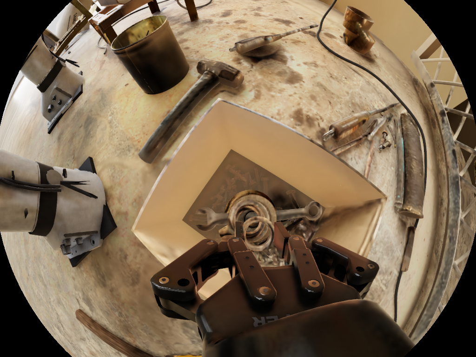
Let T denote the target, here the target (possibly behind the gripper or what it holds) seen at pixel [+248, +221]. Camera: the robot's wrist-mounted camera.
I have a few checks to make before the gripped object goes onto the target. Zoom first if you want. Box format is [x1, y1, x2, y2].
[200, 170, 300, 270]
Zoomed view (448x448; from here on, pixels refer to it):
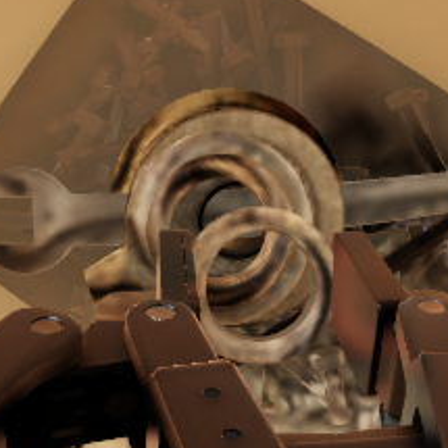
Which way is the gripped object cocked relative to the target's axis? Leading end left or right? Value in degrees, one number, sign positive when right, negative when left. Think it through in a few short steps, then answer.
Leading end at (258, 284)
10 mm back along its center line: (265, 289)
If it were straight, that would be at (262, 290)
The difference has a component of 3.2 px right
At about 4.6 px/mm, that's 3.2 / 4.6 = 0.7 mm
Its rear end leans asin(0.7 / 10) = 4° that way, so its leading end points left
Answer: -4
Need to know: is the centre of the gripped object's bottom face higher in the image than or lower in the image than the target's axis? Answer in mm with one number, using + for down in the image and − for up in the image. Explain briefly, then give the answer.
Leading end at (258, 284), target at (218, 231)
Gap along the axis ≈ 3.2 mm
Pushed straight on, it lands at (256, 282)
Its miss has a component of 51.6 px down in the image
Scale that way ≈ 4.21 px/mm
Offset = 51.6 / 4.21 = 12.3 mm
Answer: 12.3
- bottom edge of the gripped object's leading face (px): (257, 359)
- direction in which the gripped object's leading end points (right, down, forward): [-0.04, 0.20, 0.98]
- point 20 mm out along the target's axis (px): (222, 237)
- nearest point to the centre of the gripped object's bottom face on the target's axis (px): (219, 232)
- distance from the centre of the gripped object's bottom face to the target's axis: 15.1 mm
